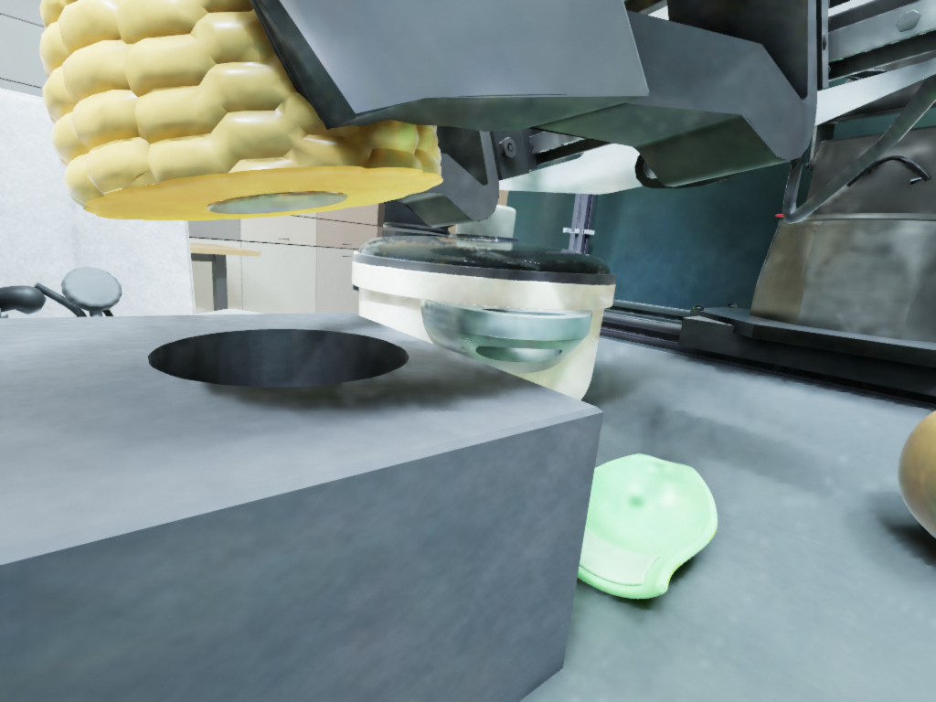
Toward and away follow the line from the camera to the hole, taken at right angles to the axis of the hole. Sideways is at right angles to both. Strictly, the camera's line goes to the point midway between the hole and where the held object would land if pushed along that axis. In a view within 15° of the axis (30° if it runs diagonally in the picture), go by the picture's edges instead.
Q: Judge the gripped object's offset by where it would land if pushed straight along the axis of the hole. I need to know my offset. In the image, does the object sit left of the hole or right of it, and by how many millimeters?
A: Left of it, 0.8 mm

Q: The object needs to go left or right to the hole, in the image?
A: Right

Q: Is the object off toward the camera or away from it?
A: toward

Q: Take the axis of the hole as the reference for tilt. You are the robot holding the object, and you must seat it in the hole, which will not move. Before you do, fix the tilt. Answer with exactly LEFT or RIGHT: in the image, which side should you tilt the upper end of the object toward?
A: RIGHT
